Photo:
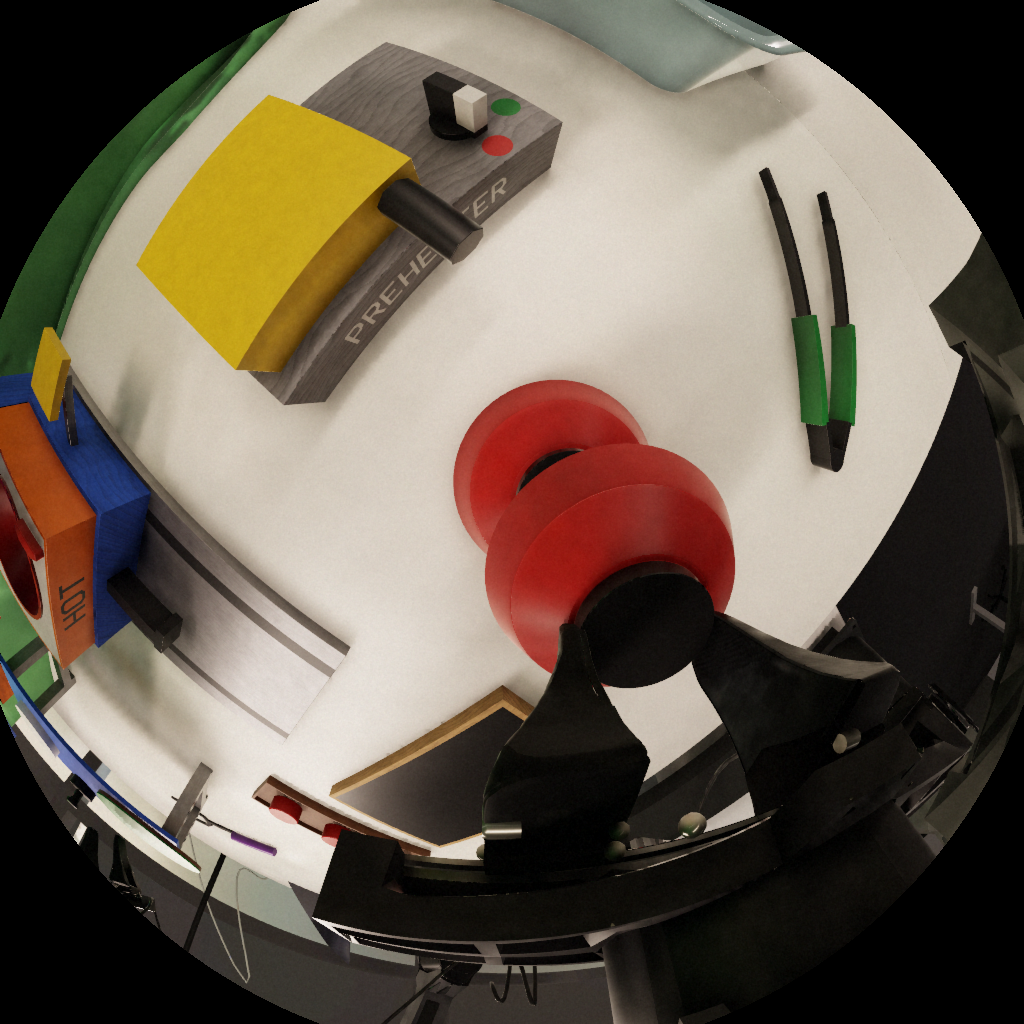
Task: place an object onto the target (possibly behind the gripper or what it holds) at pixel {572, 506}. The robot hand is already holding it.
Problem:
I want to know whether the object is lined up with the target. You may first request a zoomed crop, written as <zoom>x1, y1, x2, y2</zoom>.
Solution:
<zoom>450, 300, 830, 680</zoom>
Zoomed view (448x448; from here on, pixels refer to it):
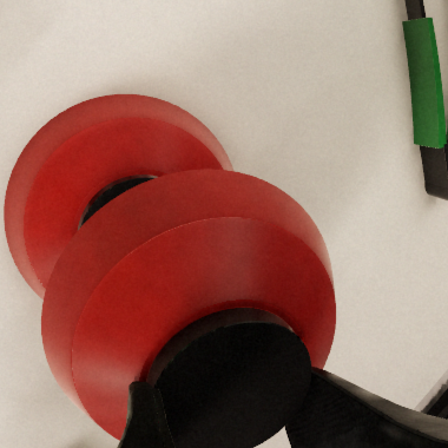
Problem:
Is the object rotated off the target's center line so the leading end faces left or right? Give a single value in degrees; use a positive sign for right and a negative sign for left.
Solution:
2
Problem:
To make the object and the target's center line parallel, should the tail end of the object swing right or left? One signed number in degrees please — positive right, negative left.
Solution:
2
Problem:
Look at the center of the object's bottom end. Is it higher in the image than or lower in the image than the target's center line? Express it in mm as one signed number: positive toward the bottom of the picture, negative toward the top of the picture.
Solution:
24.2
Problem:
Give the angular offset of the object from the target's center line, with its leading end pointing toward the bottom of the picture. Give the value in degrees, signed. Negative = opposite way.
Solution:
-2
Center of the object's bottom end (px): (198, 325)
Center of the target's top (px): (144, 243)
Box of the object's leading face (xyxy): [41, 169, 332, 440]
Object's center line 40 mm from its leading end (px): (235, 397)
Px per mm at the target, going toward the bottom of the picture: 2.8
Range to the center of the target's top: 15.5 cm
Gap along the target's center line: 16.3 mm
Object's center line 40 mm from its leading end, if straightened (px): (240, 392)
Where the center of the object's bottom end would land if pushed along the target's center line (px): (185, 305)
